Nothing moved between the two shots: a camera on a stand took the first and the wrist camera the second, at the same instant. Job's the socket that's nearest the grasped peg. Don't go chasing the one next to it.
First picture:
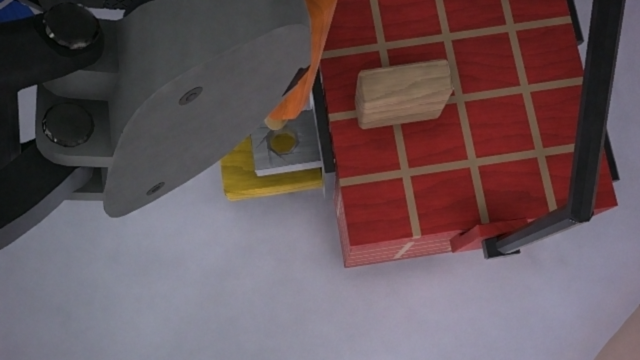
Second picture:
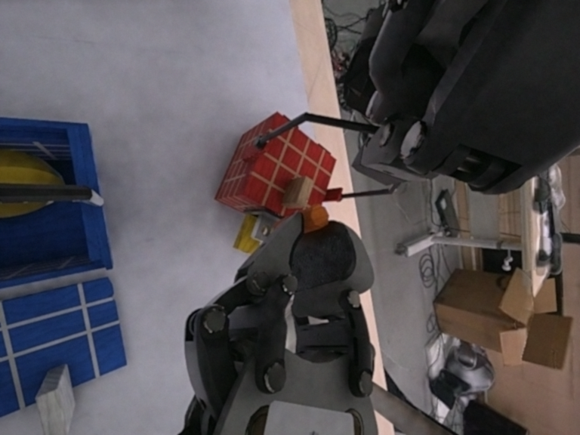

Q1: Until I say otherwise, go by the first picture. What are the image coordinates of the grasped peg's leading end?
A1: [274, 125]
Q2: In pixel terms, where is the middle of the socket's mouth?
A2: [282, 139]
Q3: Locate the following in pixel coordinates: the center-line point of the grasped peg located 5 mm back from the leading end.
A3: [275, 116]
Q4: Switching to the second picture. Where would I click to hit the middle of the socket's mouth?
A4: [266, 230]
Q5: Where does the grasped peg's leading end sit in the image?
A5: [272, 232]
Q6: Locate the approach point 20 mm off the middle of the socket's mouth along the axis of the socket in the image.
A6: [280, 232]
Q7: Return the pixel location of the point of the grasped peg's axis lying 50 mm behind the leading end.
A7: [311, 218]
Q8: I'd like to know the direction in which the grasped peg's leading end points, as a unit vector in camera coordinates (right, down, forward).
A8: [-0.52, 0.22, 0.83]
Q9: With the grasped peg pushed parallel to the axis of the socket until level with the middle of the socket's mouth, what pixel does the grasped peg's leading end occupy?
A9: [264, 231]
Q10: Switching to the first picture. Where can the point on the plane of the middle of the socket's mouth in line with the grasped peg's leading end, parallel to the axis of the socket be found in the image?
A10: [277, 136]
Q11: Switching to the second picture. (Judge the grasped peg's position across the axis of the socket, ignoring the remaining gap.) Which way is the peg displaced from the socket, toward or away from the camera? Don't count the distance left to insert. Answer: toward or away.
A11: toward
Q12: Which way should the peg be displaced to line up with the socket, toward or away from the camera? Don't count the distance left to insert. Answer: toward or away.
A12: away
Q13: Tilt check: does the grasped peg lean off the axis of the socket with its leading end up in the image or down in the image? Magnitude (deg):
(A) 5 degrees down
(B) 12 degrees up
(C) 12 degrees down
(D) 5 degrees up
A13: C
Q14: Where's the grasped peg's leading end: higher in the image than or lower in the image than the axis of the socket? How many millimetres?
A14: lower, 1.0 mm
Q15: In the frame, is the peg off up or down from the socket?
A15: down
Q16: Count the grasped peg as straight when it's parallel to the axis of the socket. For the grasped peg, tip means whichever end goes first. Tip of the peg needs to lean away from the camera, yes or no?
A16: No
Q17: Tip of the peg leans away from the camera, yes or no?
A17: Yes
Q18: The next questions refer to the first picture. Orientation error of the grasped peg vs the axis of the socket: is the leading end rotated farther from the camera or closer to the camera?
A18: closer
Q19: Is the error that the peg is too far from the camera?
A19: Yes
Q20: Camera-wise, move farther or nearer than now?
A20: Nearer
